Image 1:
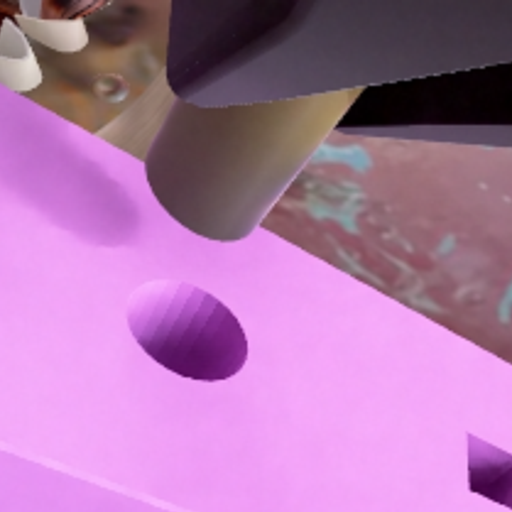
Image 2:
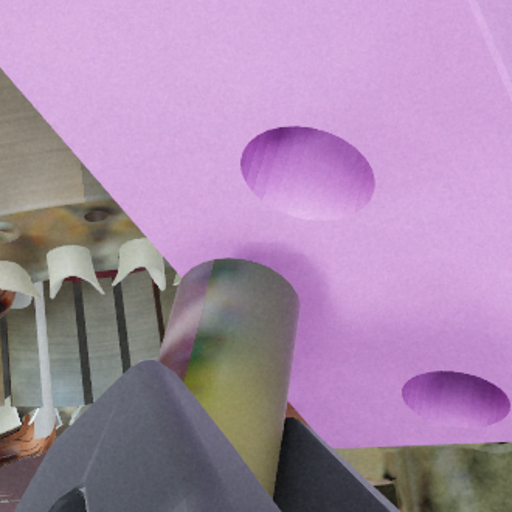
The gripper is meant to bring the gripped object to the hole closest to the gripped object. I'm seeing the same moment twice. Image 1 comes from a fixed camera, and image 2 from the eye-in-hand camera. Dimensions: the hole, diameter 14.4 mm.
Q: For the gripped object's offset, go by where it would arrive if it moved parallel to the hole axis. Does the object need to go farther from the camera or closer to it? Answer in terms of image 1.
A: Closer to the camera, by 7 mm.
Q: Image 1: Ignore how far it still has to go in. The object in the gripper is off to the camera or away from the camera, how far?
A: Away from the camera, 7 mm.
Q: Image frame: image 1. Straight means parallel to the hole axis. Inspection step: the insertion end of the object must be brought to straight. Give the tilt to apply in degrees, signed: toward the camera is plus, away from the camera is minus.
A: 7°
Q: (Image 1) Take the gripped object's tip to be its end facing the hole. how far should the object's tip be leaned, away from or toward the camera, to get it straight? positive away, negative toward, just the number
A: -7°
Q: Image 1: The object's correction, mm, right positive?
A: 6 mm
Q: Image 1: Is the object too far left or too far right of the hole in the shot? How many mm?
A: Left, 6 mm
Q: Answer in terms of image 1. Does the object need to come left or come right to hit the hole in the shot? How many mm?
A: Right, 6 mm
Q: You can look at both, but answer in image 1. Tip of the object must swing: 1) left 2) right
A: 2
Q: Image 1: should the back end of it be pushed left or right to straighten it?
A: left
